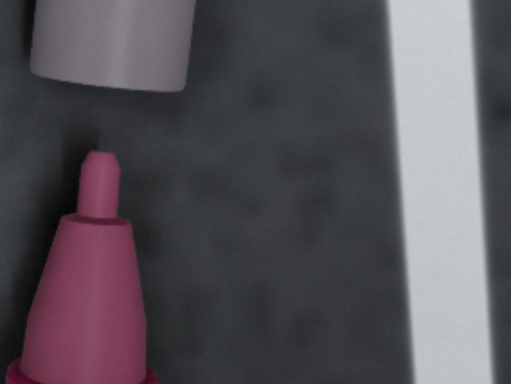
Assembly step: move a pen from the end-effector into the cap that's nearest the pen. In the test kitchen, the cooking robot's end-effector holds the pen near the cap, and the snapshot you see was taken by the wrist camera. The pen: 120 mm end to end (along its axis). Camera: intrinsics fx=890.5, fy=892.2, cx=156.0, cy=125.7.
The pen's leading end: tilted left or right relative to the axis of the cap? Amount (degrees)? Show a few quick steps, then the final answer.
Leading end at (102, 152)
20 mm back along its center line: (85, 345)
If it were straight, that would be at (81, 339)
The difference has a component of 4.6 px right
At about 9.6 px/mm, that's 4.6 / 9.6 = 0.5 mm
Its back end leans asin(0.5 / 20) = 1° that way, so its leading end points left
Answer: 1° left

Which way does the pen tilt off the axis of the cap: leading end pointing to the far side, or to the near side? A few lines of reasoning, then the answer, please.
Leading end at (102, 152)
20 mm back along its center line: (85, 345)
If it were straight, that would be at (81, 339)
The difference has a component of 6.5 px to the near side
At about 3.55 px/mm, that's 6.5 / 3.55 = 1.8 mm
Its back end leans asin(1.8 / 20) = 5° that way, so its leading end points to the far side
Answer: Far side

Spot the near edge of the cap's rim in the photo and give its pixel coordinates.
(106, 86)

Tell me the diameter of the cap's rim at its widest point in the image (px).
138

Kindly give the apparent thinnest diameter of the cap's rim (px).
11

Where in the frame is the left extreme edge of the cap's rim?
(38, 72)

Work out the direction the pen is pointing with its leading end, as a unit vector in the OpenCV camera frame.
[0.09, -1.00, -0.03]

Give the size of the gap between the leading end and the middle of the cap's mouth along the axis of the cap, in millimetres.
7.2

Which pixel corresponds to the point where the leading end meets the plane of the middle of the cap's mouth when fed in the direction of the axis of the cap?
(110, 82)
